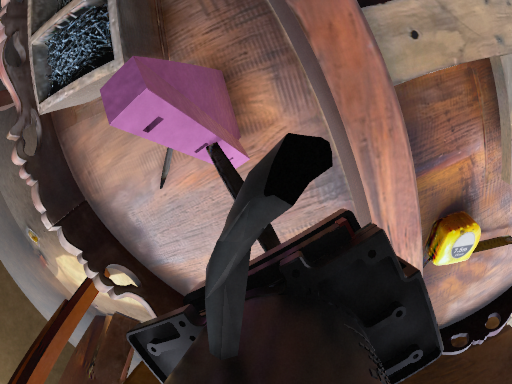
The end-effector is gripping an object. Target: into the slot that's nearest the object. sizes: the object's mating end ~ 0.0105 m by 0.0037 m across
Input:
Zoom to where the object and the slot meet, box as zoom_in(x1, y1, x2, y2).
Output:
zoom_in(160, 100, 260, 200)
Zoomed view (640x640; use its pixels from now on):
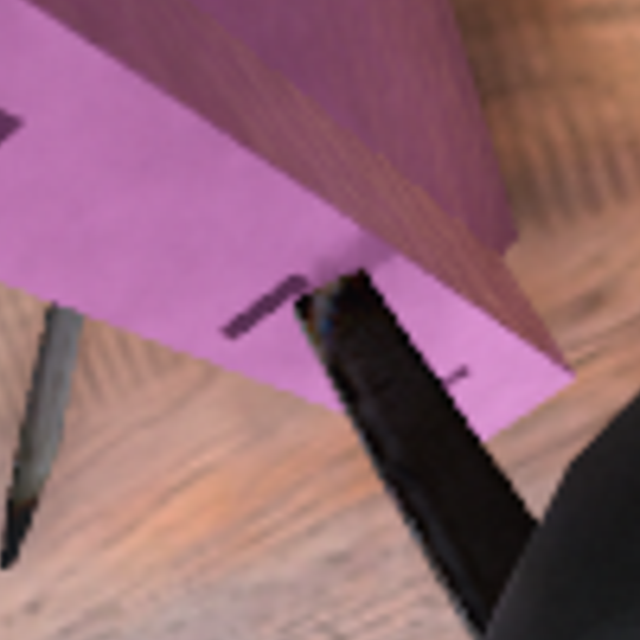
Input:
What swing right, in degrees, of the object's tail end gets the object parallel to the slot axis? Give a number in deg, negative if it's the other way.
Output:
0
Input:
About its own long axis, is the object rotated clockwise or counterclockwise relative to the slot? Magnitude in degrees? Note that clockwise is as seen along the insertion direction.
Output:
Unclear from this view: probably between 30° clockwise and 3° counterclockwise. I'd look again from closer, or from another side.
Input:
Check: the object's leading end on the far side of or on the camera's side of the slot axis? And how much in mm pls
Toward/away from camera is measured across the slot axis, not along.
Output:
1.9 mm to the far side
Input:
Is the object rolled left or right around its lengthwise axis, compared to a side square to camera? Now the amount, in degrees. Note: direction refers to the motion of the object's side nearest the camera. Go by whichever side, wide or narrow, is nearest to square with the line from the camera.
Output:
Hard to tell from this view: probably between 4° left and 29° right. I'd look again from closer, or from another side.
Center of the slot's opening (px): (265, 306)
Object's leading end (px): (328, 289)
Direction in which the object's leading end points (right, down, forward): [-0.52, -0.84, 0.16]
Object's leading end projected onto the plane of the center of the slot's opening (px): (323, 281)
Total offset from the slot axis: 7.3 mm
